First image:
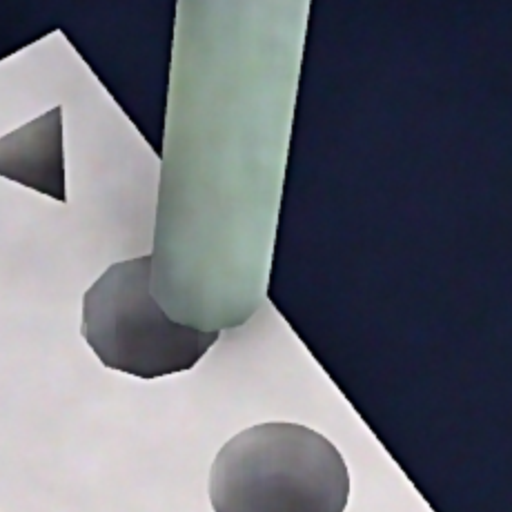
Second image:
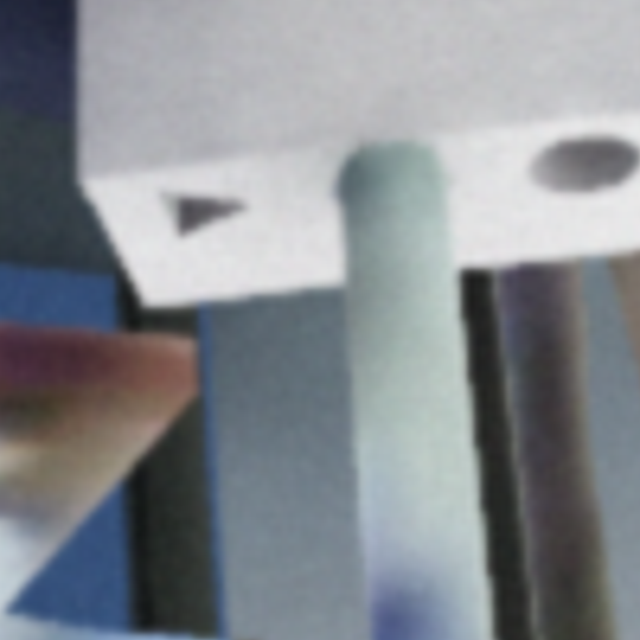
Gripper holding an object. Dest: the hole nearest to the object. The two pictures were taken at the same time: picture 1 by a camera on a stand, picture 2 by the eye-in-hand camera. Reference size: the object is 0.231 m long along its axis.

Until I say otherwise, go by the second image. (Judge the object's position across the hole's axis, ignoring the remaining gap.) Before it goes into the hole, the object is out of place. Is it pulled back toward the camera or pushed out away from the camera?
Pulled back

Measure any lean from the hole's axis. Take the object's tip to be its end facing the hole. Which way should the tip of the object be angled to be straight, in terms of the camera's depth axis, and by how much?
Toward the camera, 6°

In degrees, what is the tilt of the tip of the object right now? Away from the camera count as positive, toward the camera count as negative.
+6°
